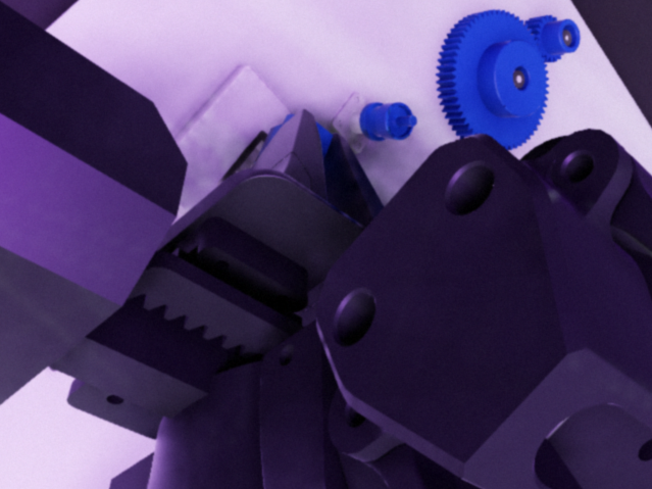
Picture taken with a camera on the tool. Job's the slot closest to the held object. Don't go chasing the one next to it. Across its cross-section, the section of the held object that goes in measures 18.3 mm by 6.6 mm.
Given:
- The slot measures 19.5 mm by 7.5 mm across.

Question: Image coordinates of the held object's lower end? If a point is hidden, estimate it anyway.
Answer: (267, 156)

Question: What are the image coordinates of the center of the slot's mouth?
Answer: (252, 167)

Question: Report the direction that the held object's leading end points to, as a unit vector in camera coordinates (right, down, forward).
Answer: [-0.63, 0.24, 0.74]

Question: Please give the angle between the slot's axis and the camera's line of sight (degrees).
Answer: 28

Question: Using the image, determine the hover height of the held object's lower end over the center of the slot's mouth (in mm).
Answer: 14.8

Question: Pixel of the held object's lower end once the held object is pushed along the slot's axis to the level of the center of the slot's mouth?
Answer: (245, 155)

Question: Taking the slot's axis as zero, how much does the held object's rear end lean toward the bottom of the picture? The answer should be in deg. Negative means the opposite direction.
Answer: -11

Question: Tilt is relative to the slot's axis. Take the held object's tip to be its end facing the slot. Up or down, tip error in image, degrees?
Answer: Down 11°

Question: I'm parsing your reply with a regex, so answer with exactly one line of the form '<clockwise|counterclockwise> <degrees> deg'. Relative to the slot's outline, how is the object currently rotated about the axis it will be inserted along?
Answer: counterclockwise 9 deg

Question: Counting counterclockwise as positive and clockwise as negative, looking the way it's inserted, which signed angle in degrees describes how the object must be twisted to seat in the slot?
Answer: -9°

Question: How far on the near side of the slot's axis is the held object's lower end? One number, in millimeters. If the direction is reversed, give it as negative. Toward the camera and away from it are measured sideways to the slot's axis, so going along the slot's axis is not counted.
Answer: 2.6
